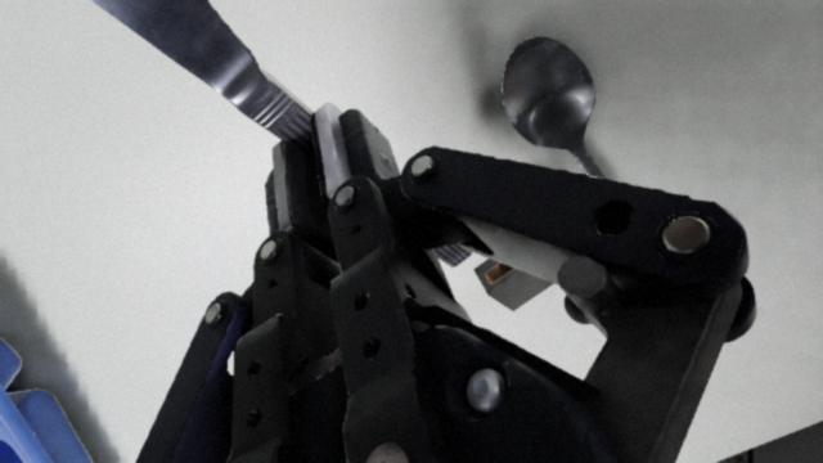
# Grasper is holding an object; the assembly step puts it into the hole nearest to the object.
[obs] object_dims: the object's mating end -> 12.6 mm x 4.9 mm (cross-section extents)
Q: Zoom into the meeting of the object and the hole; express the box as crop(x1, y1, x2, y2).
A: crop(430, 220, 560, 350)
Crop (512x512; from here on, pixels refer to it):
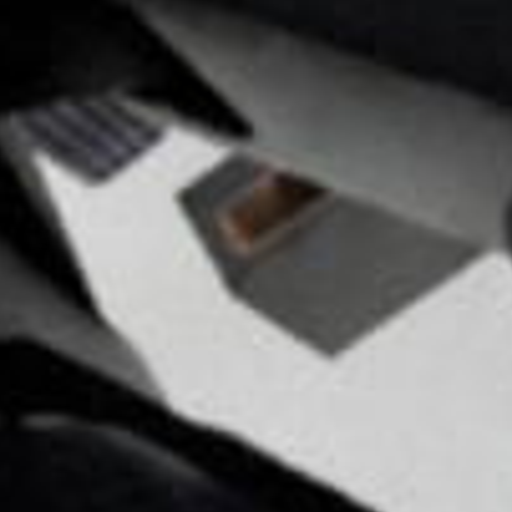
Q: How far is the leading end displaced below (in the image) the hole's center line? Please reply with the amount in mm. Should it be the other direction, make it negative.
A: 3
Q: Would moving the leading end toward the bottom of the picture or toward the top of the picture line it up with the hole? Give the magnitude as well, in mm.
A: up, 3 mm
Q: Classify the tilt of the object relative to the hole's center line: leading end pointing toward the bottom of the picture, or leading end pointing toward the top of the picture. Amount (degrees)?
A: down, 1°
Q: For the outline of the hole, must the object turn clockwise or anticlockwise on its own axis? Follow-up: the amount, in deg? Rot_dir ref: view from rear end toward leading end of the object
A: clockwise, 1°
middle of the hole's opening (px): [279, 198]
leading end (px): [126, 148]
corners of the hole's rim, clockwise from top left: [221, 210], [313, 144], [339, 185], [246, 251]
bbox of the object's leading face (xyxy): [80, 107, 173, 189]
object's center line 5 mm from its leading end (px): [106, 132]
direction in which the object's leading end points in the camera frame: [0.53, 0.40, 0.75]
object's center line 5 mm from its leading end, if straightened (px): [105, 133]
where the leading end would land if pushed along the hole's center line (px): [241, 232]
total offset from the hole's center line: 6 mm
